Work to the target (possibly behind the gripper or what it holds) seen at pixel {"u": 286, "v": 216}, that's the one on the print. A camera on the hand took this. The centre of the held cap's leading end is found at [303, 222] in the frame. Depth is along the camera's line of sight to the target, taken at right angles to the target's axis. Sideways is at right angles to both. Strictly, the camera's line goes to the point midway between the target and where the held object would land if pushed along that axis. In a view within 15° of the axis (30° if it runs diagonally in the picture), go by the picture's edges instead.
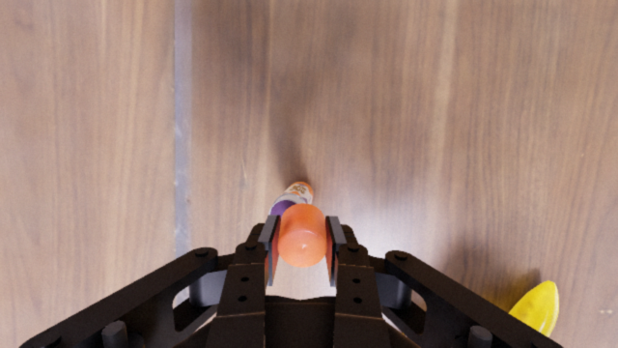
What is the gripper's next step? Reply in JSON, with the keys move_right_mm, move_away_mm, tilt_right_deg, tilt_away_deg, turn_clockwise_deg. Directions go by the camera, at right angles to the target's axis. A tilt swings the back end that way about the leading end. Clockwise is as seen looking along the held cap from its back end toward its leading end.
{"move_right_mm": -11.4, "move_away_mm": 6.9, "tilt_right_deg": -12, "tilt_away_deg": -16, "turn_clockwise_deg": 0}
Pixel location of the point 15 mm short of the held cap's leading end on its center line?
[302, 237]
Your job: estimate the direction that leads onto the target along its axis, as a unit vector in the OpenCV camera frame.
[0.07, -0.08, 0.99]
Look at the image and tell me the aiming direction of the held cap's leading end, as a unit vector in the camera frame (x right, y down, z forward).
[0.00, -0.41, 0.91]
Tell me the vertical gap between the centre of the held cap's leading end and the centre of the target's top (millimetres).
18
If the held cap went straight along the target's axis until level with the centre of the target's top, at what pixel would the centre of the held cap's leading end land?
[305, 215]
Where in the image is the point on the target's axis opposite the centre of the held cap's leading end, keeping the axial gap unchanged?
[281, 223]
